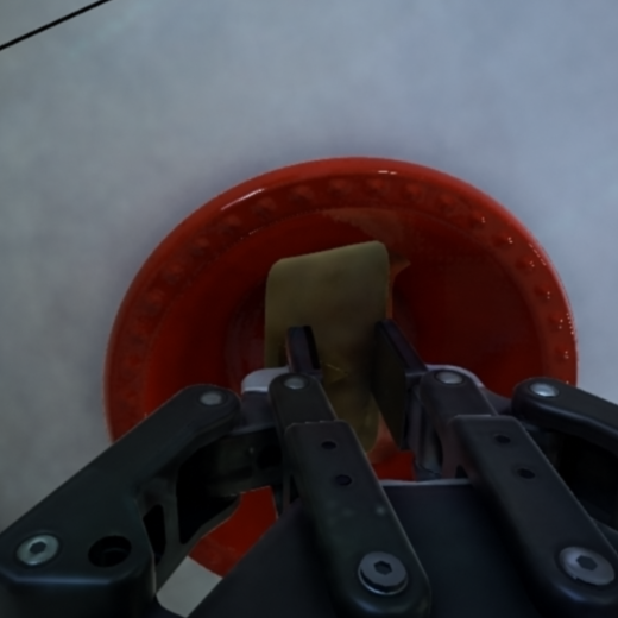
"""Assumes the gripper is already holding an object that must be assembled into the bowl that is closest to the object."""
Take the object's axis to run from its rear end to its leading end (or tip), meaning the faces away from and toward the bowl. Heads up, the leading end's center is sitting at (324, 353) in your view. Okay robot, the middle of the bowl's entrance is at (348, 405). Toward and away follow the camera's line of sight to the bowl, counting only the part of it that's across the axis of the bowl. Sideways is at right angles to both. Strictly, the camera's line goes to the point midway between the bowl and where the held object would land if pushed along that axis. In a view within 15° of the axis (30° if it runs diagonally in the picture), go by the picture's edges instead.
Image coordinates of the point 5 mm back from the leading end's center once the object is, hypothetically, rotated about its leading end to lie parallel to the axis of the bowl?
(327, 359)
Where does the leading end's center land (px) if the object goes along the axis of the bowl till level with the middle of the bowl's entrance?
(322, 349)
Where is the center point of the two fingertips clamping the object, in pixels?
(336, 355)
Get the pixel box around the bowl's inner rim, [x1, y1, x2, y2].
[147, 209, 542, 572]
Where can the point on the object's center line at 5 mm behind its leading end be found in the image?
(327, 360)
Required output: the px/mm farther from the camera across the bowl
2.9
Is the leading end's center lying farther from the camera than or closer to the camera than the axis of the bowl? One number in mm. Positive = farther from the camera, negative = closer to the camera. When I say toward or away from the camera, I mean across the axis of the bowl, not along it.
-20.6
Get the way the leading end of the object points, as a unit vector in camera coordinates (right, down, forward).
[-0.07, -0.31, 0.95]
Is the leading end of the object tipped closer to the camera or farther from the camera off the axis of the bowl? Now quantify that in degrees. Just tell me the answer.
Closer, 3°
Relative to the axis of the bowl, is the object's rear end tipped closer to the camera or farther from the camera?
Farther
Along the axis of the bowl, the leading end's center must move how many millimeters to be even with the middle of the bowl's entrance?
3.4 mm
